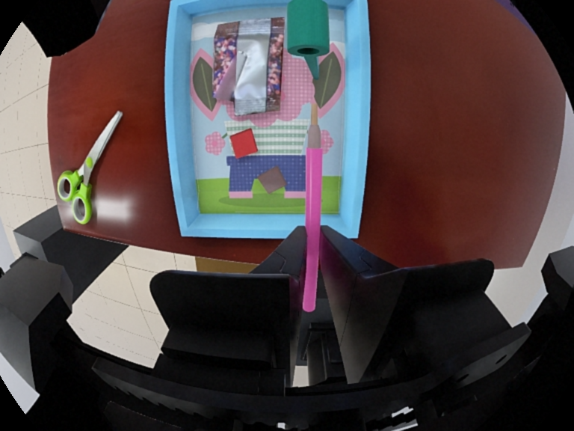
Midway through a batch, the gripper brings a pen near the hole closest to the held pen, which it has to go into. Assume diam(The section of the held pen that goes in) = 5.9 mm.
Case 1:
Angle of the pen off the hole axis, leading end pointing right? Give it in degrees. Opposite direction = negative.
-1
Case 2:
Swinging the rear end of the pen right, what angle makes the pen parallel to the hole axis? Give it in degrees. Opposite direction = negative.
-1
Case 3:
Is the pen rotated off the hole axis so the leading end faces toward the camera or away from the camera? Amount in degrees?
1° away
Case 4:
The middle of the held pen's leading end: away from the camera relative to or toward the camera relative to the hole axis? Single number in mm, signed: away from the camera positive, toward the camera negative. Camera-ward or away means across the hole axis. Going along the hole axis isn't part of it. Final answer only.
2.5
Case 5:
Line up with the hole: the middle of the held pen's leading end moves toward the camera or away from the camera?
toward
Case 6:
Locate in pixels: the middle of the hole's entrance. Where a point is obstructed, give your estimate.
(308, 51)
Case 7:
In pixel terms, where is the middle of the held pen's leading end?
(314, 103)
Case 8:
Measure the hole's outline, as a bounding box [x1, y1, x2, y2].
[296, 47, 319, 54]
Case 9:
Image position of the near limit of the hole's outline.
(308, 47)
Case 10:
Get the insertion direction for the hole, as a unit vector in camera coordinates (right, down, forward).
[0.00, -0.92, -0.39]
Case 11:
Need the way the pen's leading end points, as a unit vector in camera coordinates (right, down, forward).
[-0.01, -0.93, -0.37]
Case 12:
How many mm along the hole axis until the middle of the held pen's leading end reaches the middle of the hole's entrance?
22.9 mm
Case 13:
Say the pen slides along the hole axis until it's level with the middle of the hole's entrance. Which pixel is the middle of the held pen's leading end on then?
(314, 53)
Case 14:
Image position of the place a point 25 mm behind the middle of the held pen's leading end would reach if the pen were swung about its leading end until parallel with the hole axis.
(313, 161)
